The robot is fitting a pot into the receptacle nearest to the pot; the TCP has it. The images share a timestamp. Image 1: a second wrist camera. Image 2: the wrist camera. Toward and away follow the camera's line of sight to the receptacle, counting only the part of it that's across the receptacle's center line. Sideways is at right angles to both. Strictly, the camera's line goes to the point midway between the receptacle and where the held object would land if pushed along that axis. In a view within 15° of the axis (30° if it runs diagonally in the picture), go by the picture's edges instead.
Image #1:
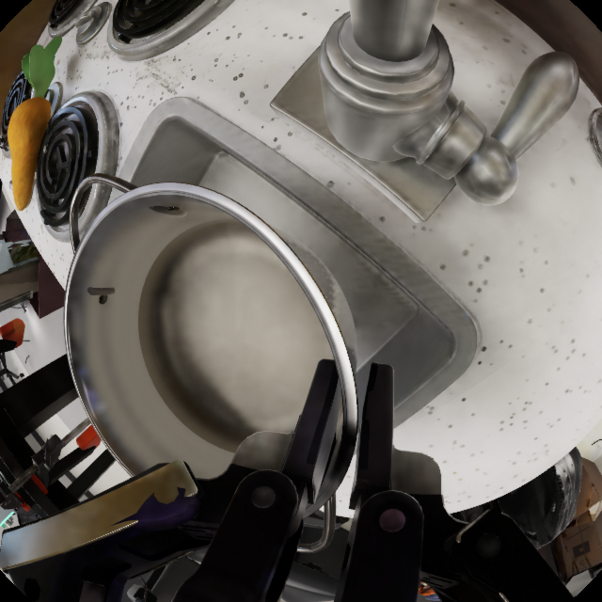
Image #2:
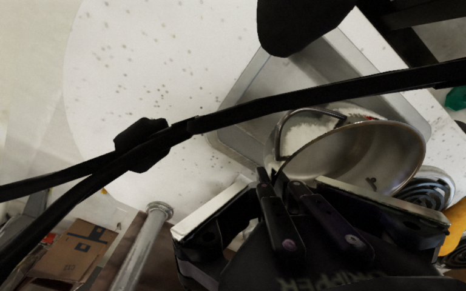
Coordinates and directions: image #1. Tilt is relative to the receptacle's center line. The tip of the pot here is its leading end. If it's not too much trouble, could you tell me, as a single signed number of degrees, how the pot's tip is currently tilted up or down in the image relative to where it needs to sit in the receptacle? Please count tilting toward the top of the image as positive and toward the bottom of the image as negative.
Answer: -9°
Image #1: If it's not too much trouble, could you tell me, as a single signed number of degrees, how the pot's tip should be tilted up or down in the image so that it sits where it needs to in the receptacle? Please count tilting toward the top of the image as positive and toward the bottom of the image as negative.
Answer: +9°
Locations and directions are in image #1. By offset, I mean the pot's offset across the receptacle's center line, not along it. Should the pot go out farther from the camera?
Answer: Yes
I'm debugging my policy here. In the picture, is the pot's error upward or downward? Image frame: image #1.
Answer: Downward
